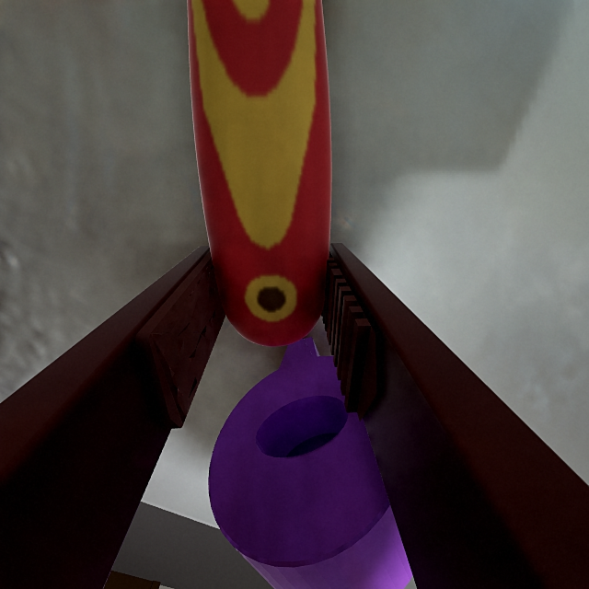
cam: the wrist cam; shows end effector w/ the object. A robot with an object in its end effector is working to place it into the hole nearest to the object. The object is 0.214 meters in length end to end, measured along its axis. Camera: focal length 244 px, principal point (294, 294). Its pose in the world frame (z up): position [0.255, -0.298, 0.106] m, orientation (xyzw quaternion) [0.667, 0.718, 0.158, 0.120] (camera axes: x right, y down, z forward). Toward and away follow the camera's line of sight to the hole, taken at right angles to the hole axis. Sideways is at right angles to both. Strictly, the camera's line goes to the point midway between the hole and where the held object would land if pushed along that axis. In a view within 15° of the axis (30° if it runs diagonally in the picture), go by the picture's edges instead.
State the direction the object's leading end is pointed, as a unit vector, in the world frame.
[0.99, 0.11, 0.01]
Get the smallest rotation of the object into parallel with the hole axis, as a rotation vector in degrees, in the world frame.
[0, 1, 20]
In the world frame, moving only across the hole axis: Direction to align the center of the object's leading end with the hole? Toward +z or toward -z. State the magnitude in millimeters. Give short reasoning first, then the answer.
Move to the right ≈ -4.9 mm, along [-0.41, 0.86, -0.31]
Move further from the camera ≈ -7.1 mm, along [0.14, -0.28, -0.95]
z: -4.9 × -0.31 + -7.1 × -0.95 = 8.3 mm
Answer: +z, 8.3 mm
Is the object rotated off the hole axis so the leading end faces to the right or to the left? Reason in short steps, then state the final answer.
Leading end at (276, 342)
50 mm back along its center line: (265, 165)
If it were straight, that would be at (195, 180)
The difference has a component of 66.6 px to the right
At about 4.13 px/mm, that's 66.6 / 4.13 = 16.1 mm
Its tail end leans asin(16.1 / 50) = 19° that way, so its leading end points to the left
Answer: left
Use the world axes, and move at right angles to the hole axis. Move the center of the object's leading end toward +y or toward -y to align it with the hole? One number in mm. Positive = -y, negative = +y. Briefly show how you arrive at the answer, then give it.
Move to the right ≈ -4.9 mm, along [-0.41, 0.86, -0.31]
Move further from the camera ≈ -7.1 mm, along [0.14, -0.28, -0.95]
y: -4.9 × 0.86 + -7.1 × -0.28 = -2.2 mm
Answer: 2.2
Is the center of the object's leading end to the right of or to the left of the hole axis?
right
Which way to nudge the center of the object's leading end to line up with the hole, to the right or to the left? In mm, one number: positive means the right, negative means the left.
-4.9
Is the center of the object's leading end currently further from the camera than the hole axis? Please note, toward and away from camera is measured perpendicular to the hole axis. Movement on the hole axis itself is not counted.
yes
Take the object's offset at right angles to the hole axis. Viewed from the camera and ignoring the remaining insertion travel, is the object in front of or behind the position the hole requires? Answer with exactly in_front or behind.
behind
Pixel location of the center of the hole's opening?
(300, 423)
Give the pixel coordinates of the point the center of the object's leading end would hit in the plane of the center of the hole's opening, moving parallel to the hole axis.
(305, 401)
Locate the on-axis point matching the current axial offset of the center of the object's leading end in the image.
(267, 362)
